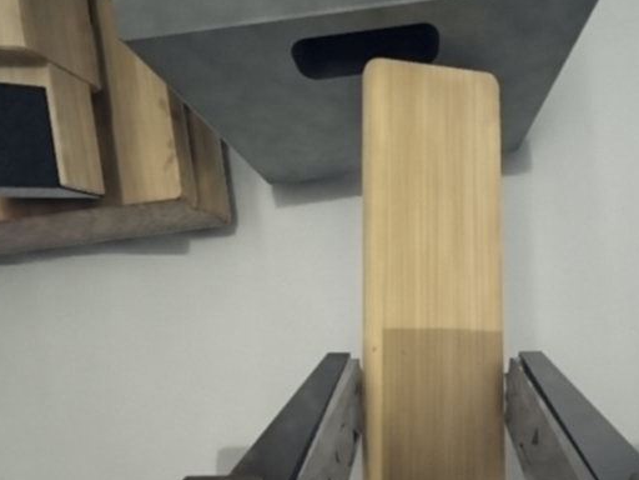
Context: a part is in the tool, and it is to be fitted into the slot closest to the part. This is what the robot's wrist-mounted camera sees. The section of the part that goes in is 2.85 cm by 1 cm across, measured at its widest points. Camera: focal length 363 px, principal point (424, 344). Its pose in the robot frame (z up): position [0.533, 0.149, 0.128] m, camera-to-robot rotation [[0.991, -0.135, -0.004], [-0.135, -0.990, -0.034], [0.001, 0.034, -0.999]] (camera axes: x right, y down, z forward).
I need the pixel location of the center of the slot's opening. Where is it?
(367, 53)

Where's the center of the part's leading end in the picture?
(431, 80)

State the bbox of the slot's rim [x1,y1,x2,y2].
[292, 22, 439, 79]

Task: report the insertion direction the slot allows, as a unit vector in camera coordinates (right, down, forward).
[-0.14, -0.99, -0.03]

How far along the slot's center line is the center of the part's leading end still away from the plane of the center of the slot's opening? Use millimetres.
5.4 mm

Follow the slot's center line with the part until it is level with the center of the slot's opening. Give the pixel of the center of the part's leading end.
(427, 54)

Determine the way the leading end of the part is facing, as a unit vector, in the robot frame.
[0.13, 0.99, -0.08]

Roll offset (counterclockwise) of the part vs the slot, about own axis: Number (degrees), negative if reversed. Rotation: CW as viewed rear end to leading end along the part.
-10

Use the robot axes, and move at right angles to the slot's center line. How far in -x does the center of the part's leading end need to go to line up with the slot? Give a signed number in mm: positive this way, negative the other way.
+12.5

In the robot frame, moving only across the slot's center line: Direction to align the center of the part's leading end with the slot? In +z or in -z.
+z

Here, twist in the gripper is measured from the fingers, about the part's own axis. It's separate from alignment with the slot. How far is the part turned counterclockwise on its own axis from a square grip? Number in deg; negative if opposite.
-10

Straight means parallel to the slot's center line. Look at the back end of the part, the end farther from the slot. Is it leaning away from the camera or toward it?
Toward it

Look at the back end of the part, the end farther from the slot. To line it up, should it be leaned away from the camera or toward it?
Away

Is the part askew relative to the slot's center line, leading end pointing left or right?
right

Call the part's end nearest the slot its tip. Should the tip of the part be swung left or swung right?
It should be swung left.

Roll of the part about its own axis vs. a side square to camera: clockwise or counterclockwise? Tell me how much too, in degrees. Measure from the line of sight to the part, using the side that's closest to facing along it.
clockwise, 11 degrees

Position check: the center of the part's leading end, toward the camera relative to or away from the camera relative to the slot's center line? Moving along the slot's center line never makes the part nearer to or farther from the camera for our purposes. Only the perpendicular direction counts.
away

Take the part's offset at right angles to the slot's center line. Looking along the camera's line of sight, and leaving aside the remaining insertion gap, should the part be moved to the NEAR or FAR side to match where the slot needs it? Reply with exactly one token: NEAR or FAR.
NEAR
